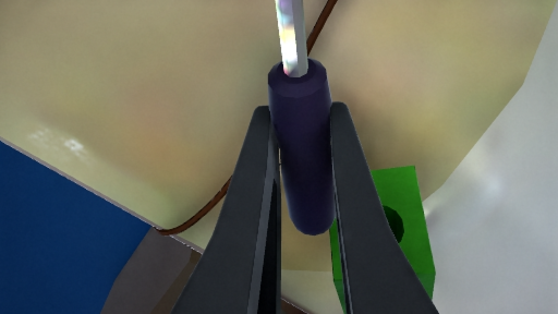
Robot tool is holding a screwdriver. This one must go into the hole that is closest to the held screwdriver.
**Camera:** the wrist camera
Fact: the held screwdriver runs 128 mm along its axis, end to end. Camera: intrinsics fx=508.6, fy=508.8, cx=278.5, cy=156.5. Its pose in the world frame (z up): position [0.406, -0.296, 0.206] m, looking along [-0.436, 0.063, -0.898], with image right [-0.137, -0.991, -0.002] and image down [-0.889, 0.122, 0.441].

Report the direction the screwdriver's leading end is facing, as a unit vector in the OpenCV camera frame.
[0.11, 0.63, 0.77]
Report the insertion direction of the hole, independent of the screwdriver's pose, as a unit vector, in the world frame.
[-0.87, -0.08, -0.49]
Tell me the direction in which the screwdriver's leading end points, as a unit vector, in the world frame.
[-0.91, 0.01, -0.41]
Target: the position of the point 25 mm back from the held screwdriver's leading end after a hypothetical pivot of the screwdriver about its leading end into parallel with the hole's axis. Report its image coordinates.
(298, 172)
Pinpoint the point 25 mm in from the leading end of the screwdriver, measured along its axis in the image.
(307, 164)
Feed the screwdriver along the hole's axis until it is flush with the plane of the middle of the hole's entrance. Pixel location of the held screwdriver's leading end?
(315, 225)
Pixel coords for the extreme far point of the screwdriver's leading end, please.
(310, 201)
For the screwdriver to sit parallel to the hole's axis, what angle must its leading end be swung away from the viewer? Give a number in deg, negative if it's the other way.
5
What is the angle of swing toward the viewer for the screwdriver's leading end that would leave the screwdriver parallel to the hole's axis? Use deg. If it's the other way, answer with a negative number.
-5
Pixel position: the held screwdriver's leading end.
(313, 219)
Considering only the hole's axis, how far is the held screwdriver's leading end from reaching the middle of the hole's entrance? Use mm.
4 mm
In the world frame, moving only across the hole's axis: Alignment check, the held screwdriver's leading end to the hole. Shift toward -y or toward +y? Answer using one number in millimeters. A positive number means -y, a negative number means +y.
17
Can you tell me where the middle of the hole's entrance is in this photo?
(377, 227)
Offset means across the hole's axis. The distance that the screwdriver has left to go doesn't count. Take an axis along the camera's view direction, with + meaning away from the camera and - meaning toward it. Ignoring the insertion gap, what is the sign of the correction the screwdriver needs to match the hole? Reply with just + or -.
-
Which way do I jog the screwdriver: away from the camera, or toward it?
toward
